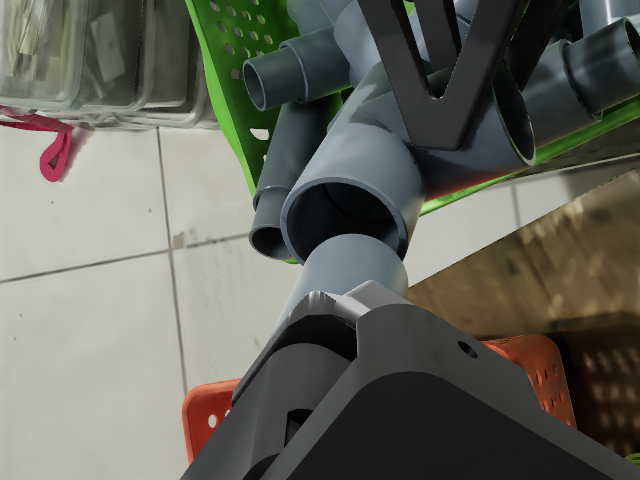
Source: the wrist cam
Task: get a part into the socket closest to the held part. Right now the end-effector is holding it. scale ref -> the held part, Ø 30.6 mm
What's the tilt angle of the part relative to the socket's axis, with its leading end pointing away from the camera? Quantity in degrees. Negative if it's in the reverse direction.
17

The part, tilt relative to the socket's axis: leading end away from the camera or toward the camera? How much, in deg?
Away, 17°

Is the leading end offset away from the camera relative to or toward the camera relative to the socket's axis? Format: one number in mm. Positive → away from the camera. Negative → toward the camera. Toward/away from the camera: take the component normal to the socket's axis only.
9.3
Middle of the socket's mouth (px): (342, 233)
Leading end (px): (354, 284)
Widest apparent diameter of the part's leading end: 107 px
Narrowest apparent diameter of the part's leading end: 98 px
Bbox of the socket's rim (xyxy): [288, 183, 399, 280]
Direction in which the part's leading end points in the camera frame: [0.15, -0.33, 0.93]
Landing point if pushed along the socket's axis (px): (360, 269)
